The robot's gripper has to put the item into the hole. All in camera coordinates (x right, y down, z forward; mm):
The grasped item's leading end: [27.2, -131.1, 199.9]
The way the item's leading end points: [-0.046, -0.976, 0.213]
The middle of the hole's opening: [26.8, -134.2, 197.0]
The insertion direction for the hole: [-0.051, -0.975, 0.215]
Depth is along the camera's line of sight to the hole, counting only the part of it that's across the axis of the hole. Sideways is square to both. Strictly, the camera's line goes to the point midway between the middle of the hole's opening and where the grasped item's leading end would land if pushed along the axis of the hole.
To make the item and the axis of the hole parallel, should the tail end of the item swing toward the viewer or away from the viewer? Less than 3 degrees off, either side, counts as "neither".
neither
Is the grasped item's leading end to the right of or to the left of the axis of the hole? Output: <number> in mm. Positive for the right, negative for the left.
-0.5
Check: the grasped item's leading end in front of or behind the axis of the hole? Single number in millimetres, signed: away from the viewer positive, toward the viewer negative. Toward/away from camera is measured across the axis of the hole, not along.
3.6
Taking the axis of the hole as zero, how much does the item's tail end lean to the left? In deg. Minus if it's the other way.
0
